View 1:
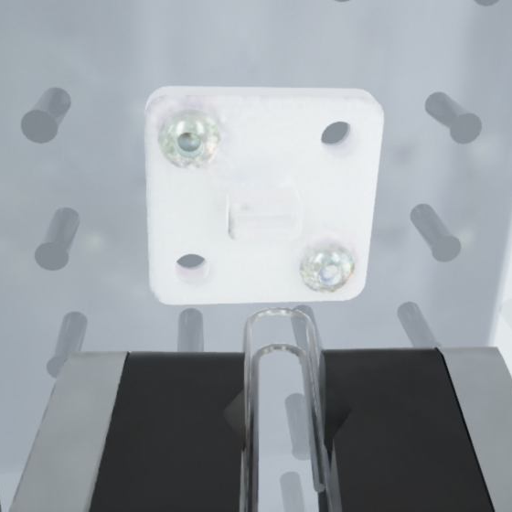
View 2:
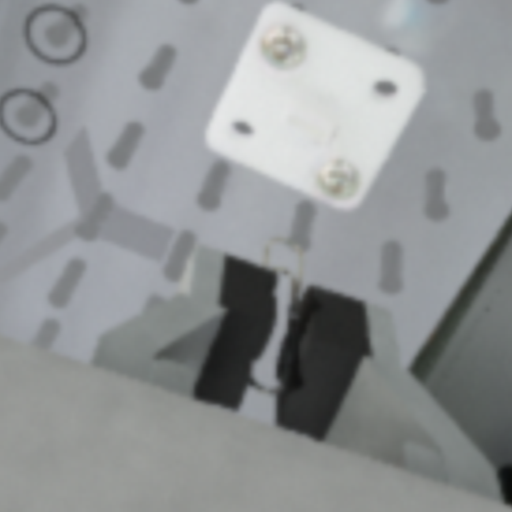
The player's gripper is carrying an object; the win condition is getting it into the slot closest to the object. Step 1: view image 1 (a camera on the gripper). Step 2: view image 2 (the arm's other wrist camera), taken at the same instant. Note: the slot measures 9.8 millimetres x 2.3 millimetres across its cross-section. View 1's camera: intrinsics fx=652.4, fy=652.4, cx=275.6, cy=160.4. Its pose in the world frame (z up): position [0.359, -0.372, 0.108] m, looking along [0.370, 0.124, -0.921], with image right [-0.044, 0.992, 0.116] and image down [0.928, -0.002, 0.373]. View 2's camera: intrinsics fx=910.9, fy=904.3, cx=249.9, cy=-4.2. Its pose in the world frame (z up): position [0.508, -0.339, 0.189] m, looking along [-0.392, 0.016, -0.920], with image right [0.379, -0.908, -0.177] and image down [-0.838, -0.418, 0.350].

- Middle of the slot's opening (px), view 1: (265, 221)
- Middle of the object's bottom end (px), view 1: (277, 308)
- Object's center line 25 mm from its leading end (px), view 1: (284, 463)
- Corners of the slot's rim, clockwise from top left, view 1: (236, 216), (295, 215), (294, 227), (236, 228)
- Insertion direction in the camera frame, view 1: [-0.12, -0.37, 0.92]
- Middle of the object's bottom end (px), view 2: (286, 238)
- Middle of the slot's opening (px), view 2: (308, 127)
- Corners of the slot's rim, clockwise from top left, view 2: (290, 114), (330, 132), (326, 140), (286, 122)
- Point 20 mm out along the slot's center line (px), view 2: (296, 175)
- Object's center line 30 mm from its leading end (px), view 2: (270, 369)
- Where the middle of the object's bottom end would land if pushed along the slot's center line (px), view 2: (307, 151)
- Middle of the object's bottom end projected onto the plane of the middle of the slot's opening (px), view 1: (253, 190)
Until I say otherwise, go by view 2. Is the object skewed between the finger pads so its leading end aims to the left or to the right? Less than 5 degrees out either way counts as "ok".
ok
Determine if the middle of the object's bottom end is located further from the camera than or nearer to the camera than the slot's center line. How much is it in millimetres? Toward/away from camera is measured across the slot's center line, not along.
Further, 6.1 mm
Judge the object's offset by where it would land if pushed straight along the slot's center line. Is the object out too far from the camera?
Yes
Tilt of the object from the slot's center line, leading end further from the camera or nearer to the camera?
Nearer
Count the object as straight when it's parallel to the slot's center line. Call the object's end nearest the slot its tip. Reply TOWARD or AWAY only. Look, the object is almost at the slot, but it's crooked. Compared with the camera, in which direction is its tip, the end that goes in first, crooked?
TOWARD
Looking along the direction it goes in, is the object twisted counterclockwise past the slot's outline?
Yes.
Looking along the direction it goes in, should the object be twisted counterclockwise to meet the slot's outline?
No.
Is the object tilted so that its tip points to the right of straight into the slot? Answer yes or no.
no
